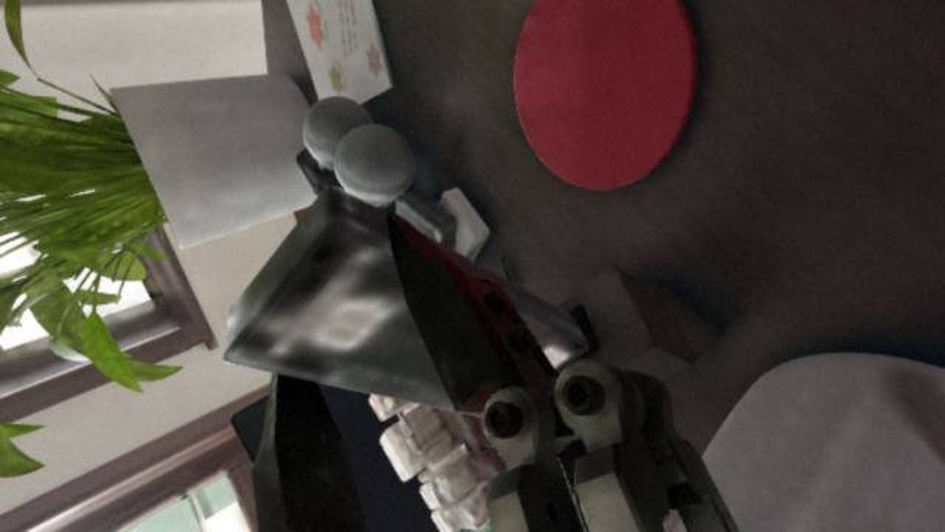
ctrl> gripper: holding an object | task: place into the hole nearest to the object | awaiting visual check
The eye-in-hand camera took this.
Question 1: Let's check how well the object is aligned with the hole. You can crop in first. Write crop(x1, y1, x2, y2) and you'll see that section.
crop(190, 42, 680, 532)
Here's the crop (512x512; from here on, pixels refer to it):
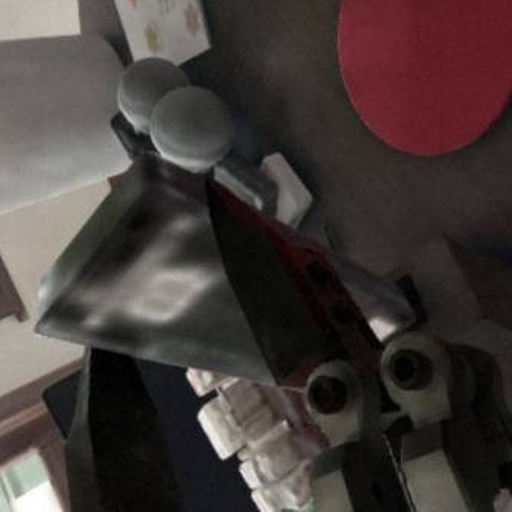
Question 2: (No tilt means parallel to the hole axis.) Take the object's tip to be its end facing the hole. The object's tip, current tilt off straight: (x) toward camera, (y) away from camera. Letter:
y
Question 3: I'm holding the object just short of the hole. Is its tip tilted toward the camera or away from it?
Away from the camera.
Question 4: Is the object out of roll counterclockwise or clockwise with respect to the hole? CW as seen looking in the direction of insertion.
counterclockwise
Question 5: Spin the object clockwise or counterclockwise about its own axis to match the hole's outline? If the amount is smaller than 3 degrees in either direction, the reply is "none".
clockwise
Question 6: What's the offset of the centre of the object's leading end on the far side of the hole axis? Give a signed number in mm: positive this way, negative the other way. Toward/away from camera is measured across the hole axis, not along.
-2.4
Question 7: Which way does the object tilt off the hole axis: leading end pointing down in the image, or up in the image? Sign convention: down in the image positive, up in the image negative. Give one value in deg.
1
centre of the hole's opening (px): (363, 333)
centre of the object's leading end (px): (359, 342)
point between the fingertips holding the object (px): (153, 251)
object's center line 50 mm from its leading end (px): (270, 309)
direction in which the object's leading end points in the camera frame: [0.68, 0.36, 0.64]
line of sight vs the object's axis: 38 degrees
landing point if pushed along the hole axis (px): (365, 343)
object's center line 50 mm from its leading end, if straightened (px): (260, 310)
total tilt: 6 degrees
